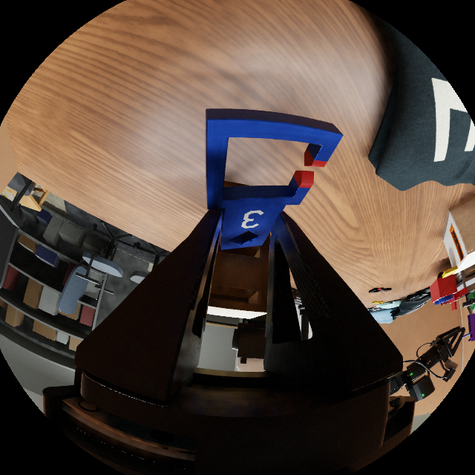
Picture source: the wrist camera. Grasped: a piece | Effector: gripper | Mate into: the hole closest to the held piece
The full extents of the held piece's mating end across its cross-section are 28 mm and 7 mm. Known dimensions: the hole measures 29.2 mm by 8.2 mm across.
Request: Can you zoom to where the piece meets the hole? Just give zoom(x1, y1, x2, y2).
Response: zoom(110, 60, 350, 300)
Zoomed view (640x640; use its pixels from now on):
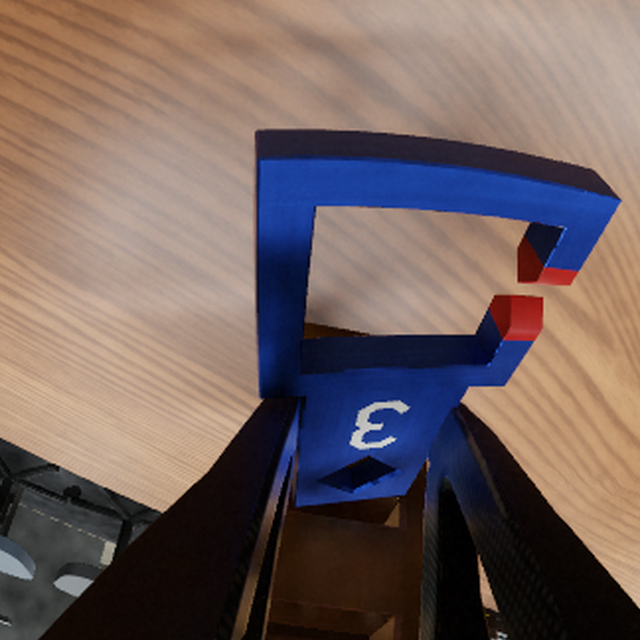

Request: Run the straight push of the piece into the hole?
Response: Not yet. Tilt the piece's back end 4.3° away from the viewer, pivoting on its leading end. Roll it 15.3° clockwise, as seen from its back end. Move the piece 3 mm toward the viewer. Then guide it straight in.

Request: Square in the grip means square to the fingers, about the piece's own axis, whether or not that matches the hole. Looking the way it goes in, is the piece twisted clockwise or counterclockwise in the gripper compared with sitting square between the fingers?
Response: It's twisted counterclockwise in the gripper.

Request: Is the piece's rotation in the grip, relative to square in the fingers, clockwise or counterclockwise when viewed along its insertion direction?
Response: Counterclockwise

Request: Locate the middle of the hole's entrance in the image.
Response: [342, 503]

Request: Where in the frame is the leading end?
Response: [348, 488]

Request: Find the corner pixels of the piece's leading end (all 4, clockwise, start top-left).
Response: [290, 480], [399, 469], [405, 495], [294, 507]

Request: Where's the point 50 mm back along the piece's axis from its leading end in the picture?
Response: [392, 358]

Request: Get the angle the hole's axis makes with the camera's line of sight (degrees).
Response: 27.5°

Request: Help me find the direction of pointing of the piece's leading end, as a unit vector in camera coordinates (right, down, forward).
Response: [-0.12, 0.43, 0.89]

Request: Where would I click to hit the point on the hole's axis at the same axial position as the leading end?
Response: [344, 499]

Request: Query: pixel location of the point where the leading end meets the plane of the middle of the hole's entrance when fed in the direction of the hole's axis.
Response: [347, 492]
